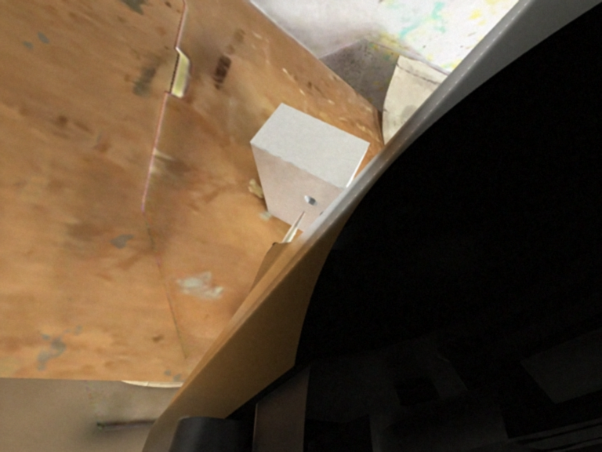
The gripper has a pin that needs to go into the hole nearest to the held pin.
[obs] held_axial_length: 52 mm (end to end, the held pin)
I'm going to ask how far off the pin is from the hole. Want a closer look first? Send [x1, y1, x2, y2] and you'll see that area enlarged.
[270, 190, 370, 290]
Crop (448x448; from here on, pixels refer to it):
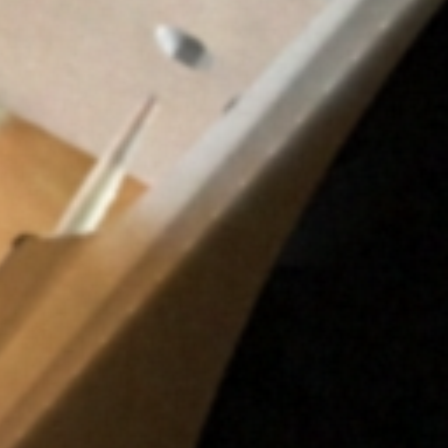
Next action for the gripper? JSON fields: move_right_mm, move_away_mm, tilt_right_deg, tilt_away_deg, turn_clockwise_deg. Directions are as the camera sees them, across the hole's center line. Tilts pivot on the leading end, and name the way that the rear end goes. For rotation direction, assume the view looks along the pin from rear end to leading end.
{"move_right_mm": 0.2, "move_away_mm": -1.6, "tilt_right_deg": 0, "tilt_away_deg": 3, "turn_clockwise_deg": 0}
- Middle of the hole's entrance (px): (184, 49)
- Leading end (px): (155, 94)
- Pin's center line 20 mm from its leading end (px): (83, 215)
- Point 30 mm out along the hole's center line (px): (75, 231)
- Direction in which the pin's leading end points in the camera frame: [0.47, -0.81, 0.36]
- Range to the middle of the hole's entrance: 12.9 cm
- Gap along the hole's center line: 7.4 mm
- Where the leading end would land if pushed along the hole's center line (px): (180, 52)
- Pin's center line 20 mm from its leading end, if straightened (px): (82, 216)
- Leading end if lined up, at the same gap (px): (159, 92)
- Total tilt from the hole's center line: 3°
